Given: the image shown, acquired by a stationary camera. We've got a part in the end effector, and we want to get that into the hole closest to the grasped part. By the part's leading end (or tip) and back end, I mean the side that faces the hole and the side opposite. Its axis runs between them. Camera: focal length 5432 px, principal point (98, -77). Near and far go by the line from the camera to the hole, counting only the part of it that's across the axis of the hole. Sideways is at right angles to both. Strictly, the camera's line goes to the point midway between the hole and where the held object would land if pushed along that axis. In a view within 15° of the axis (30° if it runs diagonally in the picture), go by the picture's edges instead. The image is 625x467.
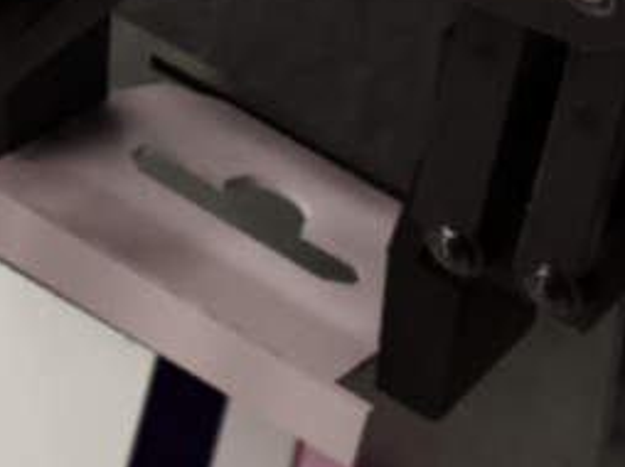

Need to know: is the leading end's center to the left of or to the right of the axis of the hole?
right
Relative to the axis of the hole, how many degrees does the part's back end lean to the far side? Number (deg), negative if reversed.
-15
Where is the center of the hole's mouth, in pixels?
(324, 156)
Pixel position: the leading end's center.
(326, 166)
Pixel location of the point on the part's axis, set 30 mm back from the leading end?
(144, 285)
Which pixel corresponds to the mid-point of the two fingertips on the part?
(241, 227)
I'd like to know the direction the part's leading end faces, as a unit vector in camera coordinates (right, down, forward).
[0.58, -0.32, 0.75]
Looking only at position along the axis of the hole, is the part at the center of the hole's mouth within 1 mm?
yes
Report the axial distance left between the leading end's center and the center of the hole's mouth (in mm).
0.6 mm
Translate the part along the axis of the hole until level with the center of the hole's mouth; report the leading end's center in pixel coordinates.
(330, 162)
